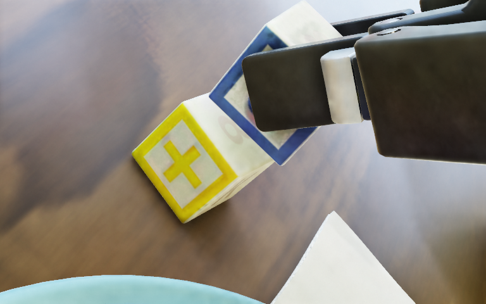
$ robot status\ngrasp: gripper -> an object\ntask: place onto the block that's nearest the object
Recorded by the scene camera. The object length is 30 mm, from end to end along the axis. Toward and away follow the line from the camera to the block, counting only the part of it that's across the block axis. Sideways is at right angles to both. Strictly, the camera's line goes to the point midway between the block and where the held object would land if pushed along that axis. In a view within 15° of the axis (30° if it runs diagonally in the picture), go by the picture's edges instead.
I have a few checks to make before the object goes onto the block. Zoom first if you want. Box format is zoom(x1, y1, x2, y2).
zoom(100, 20, 330, 250)
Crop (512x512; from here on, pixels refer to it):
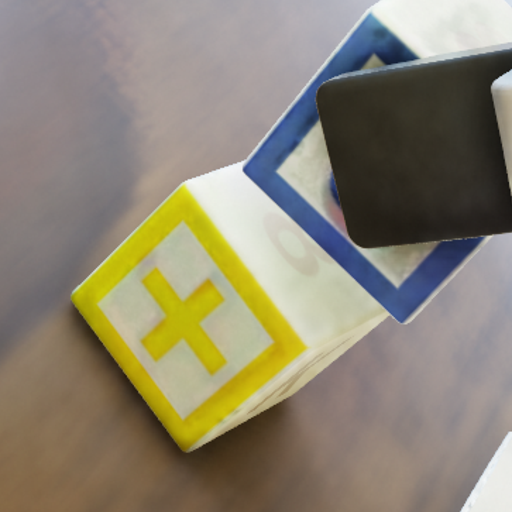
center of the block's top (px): [304, 239]
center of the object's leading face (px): [363, 210]
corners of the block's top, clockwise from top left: [183, 179], [296, 135], [416, 293], [314, 354]
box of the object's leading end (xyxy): [234, 103, 480, 330]
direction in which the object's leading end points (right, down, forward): [-0.56, 0.61, 0.56]
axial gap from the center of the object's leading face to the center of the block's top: 10.4 mm
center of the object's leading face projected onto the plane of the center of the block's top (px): [316, 253]
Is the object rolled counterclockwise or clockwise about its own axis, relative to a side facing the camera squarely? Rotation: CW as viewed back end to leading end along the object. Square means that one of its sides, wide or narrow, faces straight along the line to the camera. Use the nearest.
clockwise
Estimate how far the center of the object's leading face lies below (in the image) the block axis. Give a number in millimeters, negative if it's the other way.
+2.5
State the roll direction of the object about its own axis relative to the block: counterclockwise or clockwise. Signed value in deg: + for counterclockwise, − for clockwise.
+8
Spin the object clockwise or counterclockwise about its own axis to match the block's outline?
clockwise
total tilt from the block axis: 6°
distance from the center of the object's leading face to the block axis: 2.5 mm
